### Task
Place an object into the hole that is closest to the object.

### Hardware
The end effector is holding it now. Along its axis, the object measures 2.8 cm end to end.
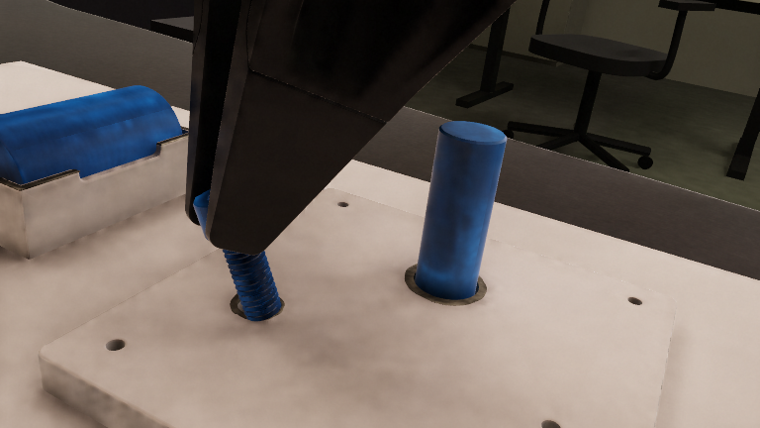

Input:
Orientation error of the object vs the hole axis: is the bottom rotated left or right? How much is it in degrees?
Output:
right, 18 degrees
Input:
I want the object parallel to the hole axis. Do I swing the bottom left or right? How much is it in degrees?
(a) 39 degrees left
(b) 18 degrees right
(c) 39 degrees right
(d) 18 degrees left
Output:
d
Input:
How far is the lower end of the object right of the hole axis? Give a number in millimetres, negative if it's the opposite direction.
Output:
1
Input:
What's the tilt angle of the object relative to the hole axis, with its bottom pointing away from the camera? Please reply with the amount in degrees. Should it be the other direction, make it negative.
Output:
-4
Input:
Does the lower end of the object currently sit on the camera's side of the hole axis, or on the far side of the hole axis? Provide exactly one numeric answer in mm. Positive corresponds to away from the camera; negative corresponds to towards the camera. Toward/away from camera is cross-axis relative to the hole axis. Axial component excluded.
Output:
-8
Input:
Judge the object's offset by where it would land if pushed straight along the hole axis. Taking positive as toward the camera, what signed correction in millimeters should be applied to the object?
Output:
-8 mm
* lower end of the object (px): [263, 310]
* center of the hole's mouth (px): [257, 304]
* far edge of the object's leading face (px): [264, 300]
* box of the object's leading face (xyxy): [245, 300, 282, 321]
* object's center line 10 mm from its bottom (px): [250, 270]
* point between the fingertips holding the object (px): [226, 239]
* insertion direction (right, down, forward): [-0.11, 0.90, 0.42]
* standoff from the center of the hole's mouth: 4 mm
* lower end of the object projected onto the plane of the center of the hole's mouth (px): [263, 325]
